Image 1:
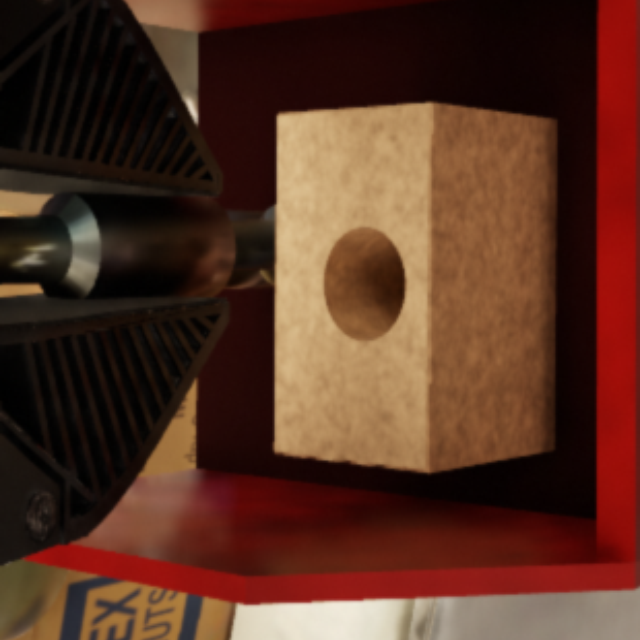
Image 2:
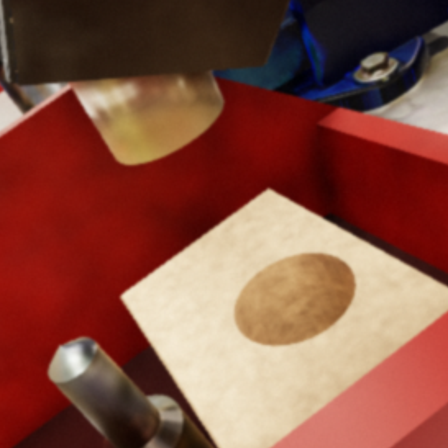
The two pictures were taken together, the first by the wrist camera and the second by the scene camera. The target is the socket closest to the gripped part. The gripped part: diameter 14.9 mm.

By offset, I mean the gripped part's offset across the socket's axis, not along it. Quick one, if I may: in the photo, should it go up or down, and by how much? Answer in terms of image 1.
Down, 5.7 mm
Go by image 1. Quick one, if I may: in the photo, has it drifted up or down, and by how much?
Up, 5.7 mm
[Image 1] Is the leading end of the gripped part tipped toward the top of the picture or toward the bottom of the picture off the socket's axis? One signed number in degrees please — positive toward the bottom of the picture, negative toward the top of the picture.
-1
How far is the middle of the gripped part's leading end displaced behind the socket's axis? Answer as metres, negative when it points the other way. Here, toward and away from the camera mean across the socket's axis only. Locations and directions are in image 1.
0.0026
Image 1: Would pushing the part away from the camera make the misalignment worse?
Yes
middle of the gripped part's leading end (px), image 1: [200, 247]
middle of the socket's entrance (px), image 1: [363, 284]
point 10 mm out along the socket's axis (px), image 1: [316, 285]
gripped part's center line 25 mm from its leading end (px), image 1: [42, 249]
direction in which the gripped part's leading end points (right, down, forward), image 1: [0.54, -0.01, 0.84]
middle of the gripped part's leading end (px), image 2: [167, 126]
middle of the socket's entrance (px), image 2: [291, 296]
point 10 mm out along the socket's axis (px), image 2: [267, 246]
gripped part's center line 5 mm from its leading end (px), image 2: [148, 90]
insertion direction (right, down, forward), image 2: [0.45, 0.68, 0.57]
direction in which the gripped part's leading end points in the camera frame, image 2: [0.44, 0.68, 0.59]
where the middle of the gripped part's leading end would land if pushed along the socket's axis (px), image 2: [258, 290]
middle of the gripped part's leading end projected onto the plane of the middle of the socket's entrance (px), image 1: [351, 249]
